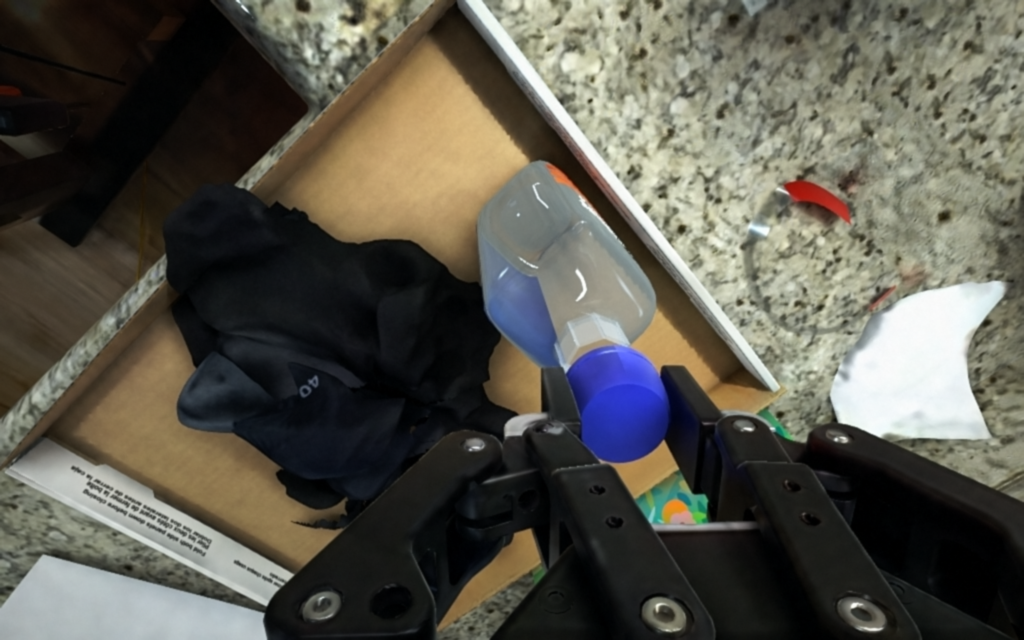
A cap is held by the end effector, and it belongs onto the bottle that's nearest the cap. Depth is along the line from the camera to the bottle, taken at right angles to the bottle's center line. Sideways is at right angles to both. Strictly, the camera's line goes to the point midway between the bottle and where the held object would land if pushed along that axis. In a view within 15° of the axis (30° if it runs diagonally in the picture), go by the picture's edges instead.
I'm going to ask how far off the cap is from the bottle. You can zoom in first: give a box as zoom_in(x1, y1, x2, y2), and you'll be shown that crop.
zoom_in(520, 280, 690, 450)
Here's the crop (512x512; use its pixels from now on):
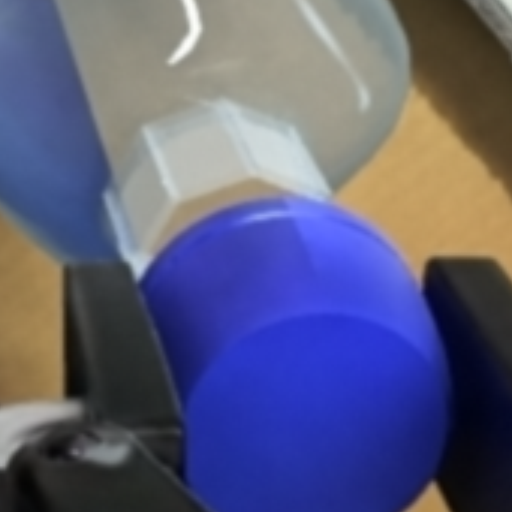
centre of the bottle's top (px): (241, 265)
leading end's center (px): (269, 333)
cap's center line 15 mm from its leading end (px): (299, 401)
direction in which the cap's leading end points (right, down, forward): [-0.03, -0.32, 0.95]
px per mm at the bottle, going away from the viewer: 7.3
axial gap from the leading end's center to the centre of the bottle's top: 14.0 mm
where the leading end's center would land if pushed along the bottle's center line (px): (238, 263)
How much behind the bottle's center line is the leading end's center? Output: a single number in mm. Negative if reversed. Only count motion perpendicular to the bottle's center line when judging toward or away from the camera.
-0.4
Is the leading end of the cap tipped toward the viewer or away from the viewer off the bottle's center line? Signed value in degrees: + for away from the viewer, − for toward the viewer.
9
